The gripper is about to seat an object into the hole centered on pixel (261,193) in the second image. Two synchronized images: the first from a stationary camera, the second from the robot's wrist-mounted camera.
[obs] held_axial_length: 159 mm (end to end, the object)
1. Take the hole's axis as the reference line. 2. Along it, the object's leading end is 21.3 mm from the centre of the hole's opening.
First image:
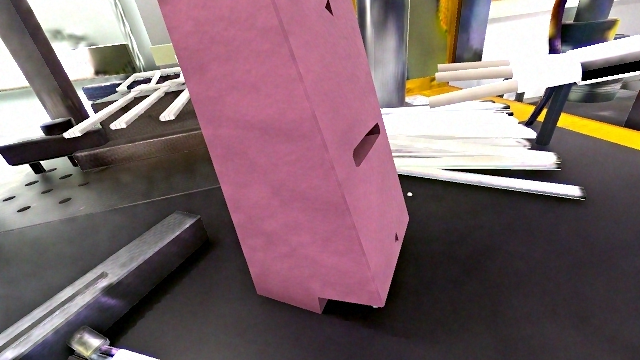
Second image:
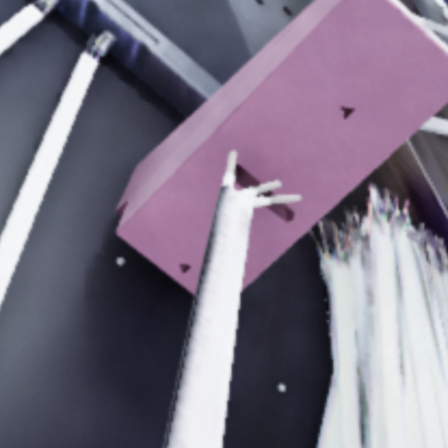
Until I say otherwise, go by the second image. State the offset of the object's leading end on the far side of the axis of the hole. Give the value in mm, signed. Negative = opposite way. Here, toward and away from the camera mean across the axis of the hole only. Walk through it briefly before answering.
The second image: leading end at [265, 176], hole at [261, 193]
The first image: leading end at [434, 84], hole at [368, 142]
Let g be the gap along the axis, d the offset away from the second image's camera, and s the offset to the right in the second image
s ≈ 1.0 mm
In the second image it looks -4.6 mm out along the axis: 0.47 g + 0.88 d = -4.6
In the first image it looks 15.0 mm out along the axis: 0.93 g + 0.31 d + 0.18 s = 15.0
Solving: g = 21.5 mm, d = -16.7 mm
Answer: -16.7
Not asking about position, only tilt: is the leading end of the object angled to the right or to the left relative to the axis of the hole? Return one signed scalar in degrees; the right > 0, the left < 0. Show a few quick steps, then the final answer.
Leading end at [265, 176]
50 mm back along its center line: [257, 293]
If it were straight, that would be at [262, 288]
The difference has a component of 4.6 px to the left
At about 5.0 px/mm, that's 4.6 / 5.0 = 0.9 mm
Its rear end leans asin(0.9 / 50) = 1° that way, so its leading end points to the right
Answer: 1
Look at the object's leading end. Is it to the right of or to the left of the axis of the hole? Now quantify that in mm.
1.0 mm right
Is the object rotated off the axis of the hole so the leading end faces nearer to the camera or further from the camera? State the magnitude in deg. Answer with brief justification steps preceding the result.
Leading end at [265, 176]
50 mm back along its center line: [257, 293]
If it were straight, that would be at [262, 288]
The difference has a component of 5.6 px further from the camera
At about 4.23 px/mm, that's 5.6 / 4.23 = 1.3 mm
Its rear end leans asin(1.3 / 50) = 1° that way, so its leading end points nearer to the camera
Answer: 1° nearer
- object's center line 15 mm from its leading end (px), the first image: [525, 62]
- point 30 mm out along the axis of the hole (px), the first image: [488, 120]
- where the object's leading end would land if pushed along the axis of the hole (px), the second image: [267, 143]
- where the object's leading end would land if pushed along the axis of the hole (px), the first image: [342, 108]
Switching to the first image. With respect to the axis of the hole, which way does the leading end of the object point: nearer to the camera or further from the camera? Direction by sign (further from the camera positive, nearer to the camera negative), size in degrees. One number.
-1
